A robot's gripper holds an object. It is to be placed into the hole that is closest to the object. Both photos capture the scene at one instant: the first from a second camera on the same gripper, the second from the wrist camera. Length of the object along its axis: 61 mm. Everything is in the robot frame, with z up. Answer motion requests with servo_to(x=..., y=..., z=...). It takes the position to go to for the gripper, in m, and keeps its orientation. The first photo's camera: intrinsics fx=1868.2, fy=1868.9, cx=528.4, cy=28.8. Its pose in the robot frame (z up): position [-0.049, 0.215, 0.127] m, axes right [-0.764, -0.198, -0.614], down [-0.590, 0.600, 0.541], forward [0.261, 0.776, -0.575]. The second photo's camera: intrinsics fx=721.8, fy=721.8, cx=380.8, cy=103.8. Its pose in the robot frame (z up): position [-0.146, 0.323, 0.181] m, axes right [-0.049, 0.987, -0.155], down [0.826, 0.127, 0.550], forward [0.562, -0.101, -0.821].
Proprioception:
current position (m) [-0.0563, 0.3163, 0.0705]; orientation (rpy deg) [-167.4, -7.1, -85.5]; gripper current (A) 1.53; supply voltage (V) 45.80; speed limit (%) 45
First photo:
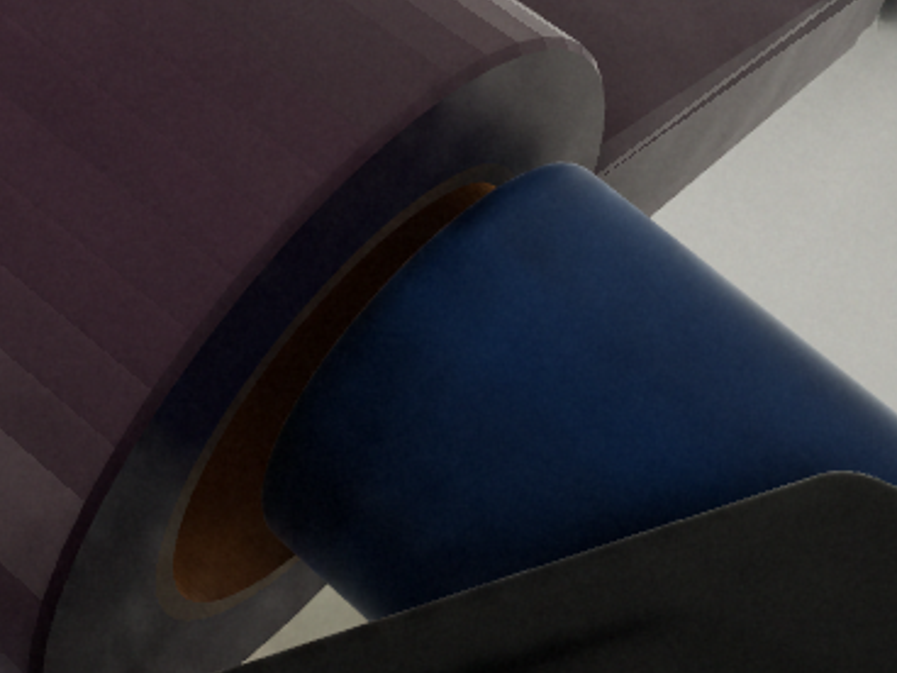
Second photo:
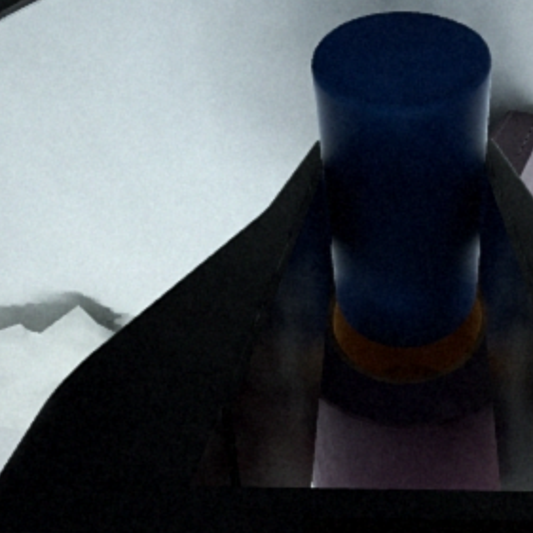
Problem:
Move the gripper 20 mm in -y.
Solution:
servo_to(x=-0.0563, y=0.2963, z=0.0705)

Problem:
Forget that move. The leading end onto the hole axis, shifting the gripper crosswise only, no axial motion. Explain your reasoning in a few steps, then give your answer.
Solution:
Now at [-0.0563, 0.3163, 0.0705]
Move by [-0.0001, 0.0009, 0.0054]
x: -0.0563 - 0.0001 = -0.0564
y: 0.3163 + 0.0009 = 0.3172
z: 0.0705 + 0.0054 = 0.0759
=> servo_to(x=-0.0564, y=0.3172, z=0.0759)
